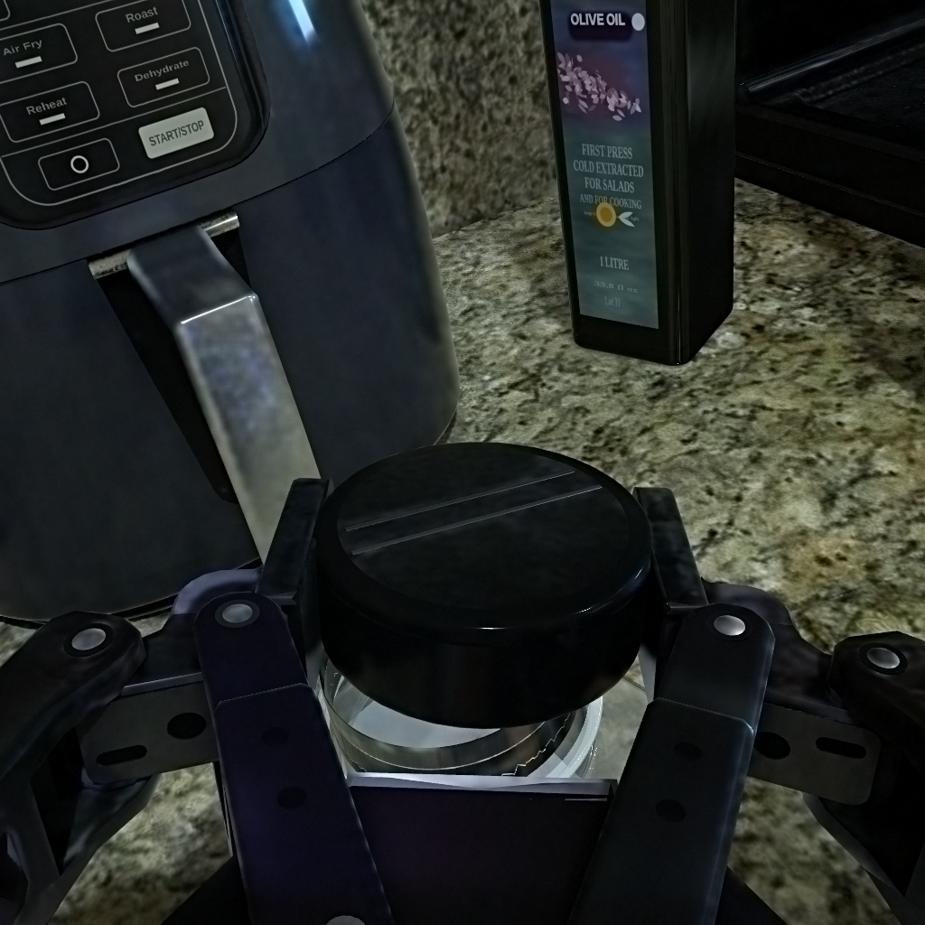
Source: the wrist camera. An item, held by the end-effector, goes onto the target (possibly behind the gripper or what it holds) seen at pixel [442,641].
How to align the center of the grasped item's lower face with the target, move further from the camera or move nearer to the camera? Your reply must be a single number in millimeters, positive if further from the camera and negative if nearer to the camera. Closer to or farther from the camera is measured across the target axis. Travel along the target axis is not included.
6
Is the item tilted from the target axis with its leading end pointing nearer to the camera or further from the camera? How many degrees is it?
6° nearer
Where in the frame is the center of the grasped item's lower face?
x=480, y=614
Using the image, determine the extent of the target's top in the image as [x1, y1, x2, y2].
[310, 548, 575, 755]
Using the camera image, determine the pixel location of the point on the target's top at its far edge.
x=423, y=552
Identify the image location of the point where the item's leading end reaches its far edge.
x=454, y=526
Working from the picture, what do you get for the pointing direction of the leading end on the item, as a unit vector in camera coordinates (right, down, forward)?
[-0.01, 0.87, 0.49]
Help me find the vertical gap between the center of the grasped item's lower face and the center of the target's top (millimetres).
10
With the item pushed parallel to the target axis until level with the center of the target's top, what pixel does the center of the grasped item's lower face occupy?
x=489, y=653
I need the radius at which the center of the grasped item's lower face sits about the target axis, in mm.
10
